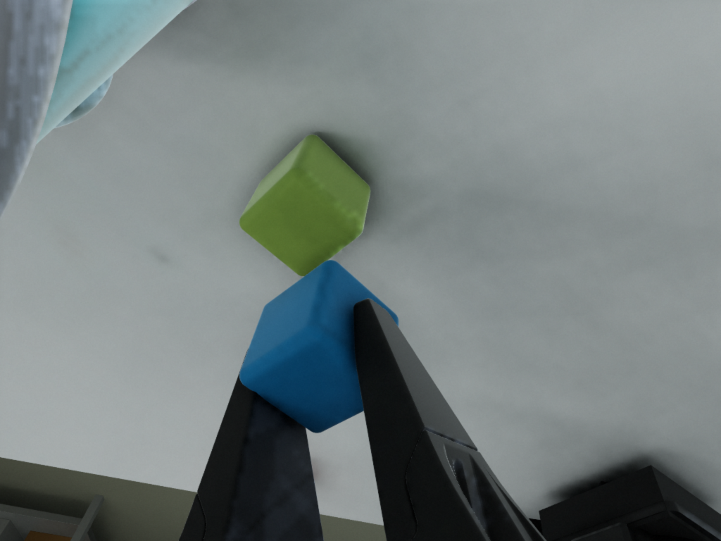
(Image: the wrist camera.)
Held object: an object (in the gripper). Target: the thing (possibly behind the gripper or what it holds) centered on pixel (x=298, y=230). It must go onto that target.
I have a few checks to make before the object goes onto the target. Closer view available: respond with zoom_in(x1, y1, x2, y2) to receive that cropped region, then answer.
zoom_in(160, 120, 560, 520)
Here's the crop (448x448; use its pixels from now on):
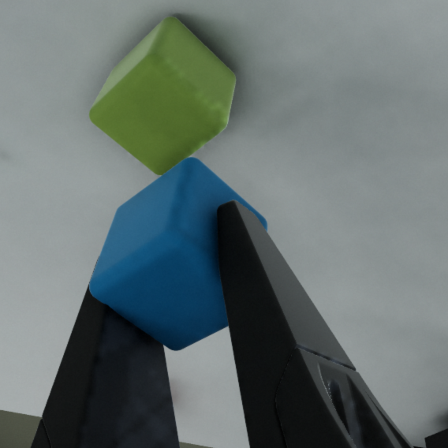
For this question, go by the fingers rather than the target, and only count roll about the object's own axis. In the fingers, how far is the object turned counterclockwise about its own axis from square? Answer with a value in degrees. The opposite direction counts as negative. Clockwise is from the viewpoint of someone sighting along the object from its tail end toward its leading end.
12
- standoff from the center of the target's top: 18.3 mm
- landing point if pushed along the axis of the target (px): (203, 164)
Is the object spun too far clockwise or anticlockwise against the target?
clockwise
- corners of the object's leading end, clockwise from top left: (115, 206), (193, 148), (271, 218), (192, 265)
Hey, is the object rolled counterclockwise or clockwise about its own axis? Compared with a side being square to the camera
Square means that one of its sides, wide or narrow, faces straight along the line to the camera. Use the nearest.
clockwise
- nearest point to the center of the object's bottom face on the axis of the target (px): (138, 169)
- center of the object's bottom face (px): (192, 212)
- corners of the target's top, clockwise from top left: (84, 120), (150, 57), (227, 128), (159, 180)
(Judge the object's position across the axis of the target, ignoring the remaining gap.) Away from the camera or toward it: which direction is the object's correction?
Toward the camera.
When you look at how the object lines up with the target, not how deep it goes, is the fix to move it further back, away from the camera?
No
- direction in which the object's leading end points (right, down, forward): [0.10, -0.61, 0.79]
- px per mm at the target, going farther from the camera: 3.3
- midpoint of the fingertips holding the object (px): (171, 237)
